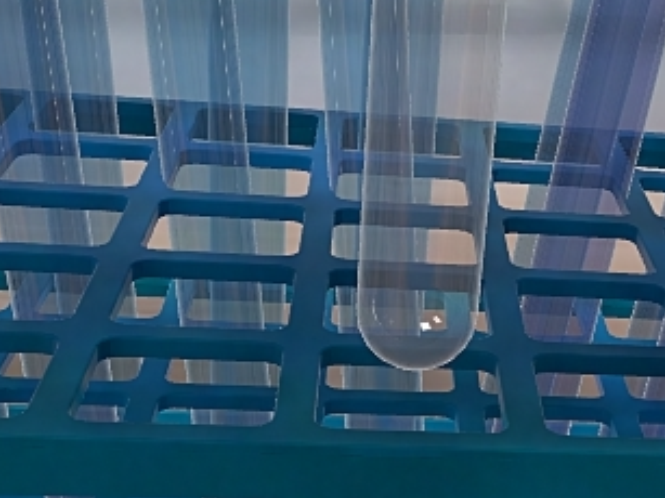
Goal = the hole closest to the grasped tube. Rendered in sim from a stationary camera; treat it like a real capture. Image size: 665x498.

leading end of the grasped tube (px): (413, 363)
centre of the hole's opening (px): (410, 386)
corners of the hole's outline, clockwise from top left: (321, 345), (496, 352), (509, 432), (312, 426)
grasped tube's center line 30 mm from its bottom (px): (434, 73)
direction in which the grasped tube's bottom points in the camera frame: [-0.12, 0.89, 0.44]
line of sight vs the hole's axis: 63°
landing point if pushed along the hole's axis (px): (411, 400)
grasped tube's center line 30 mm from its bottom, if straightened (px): (432, 67)
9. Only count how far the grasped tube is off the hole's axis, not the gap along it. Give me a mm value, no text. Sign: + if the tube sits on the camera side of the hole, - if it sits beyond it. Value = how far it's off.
2.9
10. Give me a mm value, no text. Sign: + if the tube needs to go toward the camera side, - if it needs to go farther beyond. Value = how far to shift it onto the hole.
-2.9
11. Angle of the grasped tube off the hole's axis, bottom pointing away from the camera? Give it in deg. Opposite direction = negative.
+3
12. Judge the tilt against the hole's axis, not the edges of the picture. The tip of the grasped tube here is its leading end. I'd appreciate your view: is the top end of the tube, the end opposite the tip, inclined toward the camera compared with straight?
Yes
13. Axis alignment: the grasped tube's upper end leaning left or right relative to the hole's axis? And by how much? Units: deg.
right, 1°
